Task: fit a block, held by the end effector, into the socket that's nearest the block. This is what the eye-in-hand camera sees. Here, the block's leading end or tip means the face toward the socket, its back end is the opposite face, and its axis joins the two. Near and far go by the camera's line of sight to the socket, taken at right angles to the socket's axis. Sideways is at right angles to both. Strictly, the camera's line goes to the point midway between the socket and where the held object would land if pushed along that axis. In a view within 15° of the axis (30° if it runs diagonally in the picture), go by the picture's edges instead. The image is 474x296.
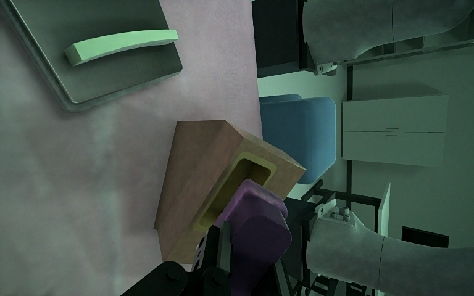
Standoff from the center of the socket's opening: 25.1 mm
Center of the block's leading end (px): (240, 222)
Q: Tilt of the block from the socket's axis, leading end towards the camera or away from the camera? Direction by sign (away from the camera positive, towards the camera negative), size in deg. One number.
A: +23
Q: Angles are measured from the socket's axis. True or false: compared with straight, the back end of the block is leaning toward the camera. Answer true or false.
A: true
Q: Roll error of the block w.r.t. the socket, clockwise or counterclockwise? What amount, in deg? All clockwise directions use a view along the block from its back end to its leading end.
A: 0°
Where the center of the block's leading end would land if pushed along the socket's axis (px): (227, 200)
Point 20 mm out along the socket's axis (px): (246, 214)
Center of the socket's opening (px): (235, 197)
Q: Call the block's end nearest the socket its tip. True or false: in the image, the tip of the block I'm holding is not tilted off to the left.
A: True
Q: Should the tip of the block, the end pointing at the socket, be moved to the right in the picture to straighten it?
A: No
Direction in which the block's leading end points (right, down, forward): [-0.05, -0.25, 0.97]
